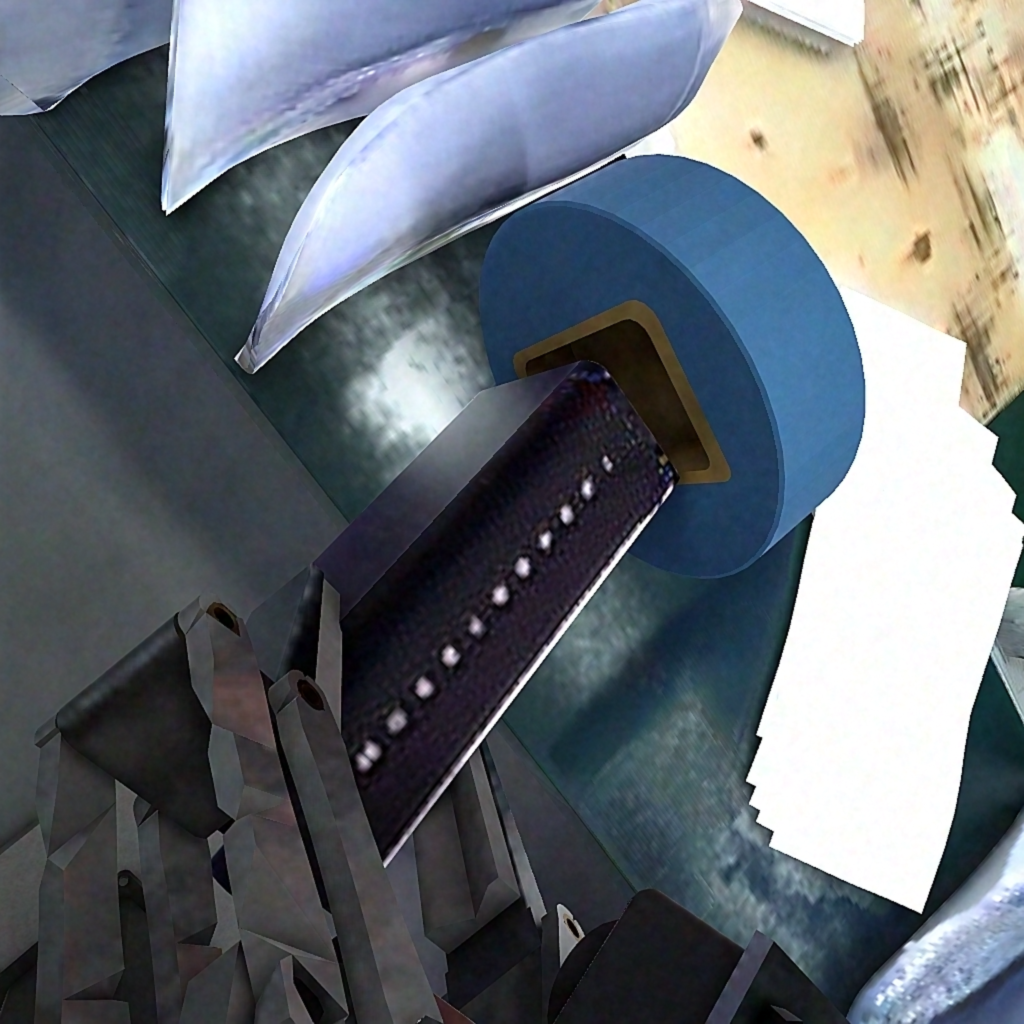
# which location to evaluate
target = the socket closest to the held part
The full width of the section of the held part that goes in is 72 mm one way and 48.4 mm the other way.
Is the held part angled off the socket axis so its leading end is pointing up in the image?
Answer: yes
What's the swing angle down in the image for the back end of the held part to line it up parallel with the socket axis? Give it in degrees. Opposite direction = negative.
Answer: -13
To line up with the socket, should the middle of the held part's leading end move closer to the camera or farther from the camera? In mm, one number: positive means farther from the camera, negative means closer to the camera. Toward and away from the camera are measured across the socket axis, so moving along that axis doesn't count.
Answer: -10.1
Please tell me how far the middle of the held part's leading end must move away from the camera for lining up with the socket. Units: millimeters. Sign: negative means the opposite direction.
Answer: -10.1
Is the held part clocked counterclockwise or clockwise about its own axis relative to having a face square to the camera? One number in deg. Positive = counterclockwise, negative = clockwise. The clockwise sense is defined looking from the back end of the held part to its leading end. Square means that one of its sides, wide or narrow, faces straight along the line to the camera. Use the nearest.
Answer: -22
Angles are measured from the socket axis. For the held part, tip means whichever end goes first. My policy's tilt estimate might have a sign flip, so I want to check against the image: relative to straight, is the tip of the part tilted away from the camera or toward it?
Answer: The tip is tilted away from the camera.
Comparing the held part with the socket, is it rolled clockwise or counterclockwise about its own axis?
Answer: clockwise
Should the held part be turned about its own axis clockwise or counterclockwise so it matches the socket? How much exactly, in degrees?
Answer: counterclockwise, 4°
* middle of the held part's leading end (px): (572, 429)
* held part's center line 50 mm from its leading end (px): (479, 535)
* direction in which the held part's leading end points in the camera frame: [0.61, -0.70, 0.38]
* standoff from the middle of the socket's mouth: 8.5 mm
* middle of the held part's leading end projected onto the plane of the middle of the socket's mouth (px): (591, 417)
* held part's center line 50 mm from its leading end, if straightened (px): (454, 509)
